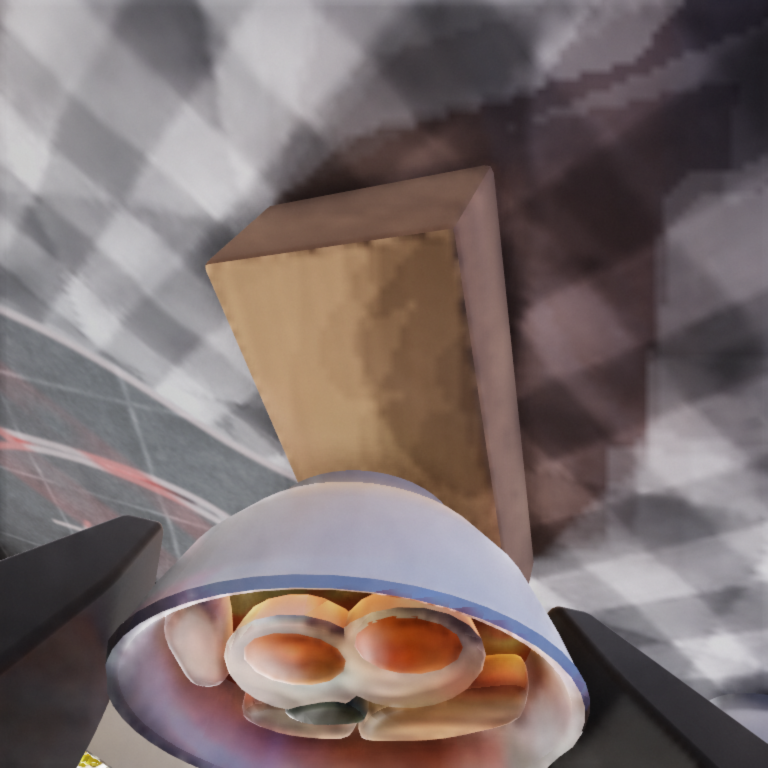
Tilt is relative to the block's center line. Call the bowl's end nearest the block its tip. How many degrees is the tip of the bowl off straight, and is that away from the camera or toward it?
6°, away from the camera
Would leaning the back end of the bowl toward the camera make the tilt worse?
Yes
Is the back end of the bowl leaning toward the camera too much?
Yes
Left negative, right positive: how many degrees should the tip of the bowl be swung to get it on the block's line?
16°
